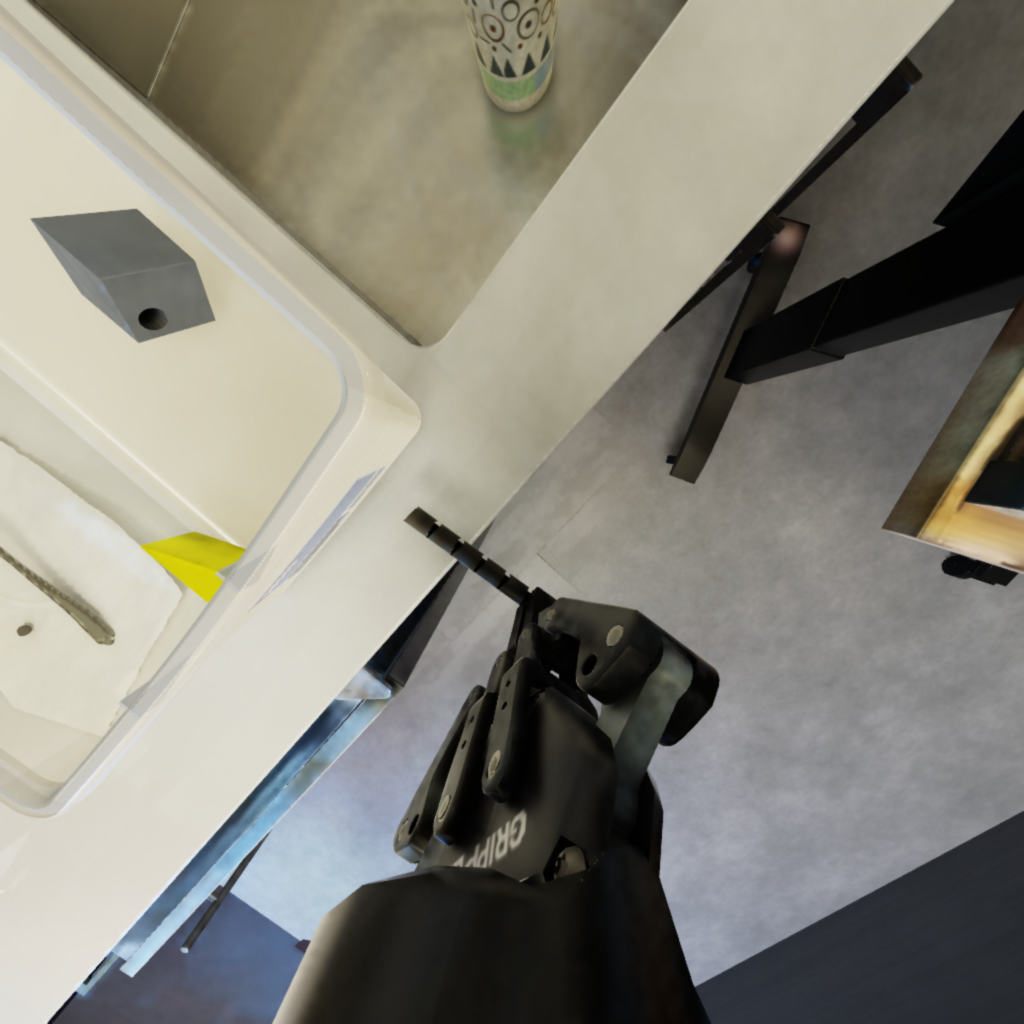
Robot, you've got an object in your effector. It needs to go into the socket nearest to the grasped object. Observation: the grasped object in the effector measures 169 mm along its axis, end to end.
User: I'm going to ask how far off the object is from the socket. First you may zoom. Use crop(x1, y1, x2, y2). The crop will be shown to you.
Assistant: crop(80, 150, 610, 680)
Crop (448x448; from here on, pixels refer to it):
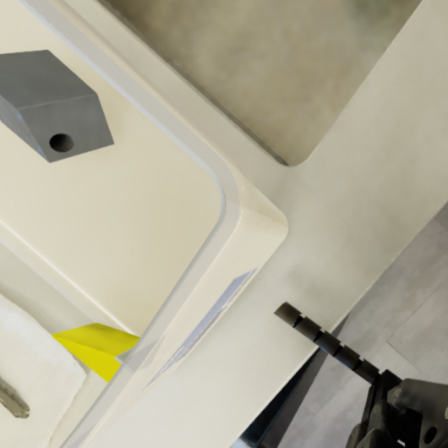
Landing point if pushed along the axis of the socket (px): (85, 137)
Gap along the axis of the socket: 148.0 mm
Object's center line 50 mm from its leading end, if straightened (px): (338, 358)
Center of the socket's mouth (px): (62, 143)
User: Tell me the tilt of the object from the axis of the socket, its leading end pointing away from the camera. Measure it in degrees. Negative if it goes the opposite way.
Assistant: +1
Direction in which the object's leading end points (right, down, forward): [-0.80, -0.60, -0.07]
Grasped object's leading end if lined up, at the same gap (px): (265, 319)
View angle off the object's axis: 81°
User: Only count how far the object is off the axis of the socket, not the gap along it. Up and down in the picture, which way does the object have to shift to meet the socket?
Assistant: Down
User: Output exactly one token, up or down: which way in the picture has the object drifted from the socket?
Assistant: up
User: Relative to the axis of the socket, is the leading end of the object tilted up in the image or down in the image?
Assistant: Down
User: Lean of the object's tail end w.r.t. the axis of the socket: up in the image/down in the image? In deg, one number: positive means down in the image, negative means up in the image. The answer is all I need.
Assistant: -5
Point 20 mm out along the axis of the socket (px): (91, 168)
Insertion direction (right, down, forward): [-0.74, -0.67, -0.08]
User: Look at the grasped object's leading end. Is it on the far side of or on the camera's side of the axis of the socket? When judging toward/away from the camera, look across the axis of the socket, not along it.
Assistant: Far side
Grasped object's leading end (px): (278, 306)
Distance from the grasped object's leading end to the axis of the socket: 11.8 mm
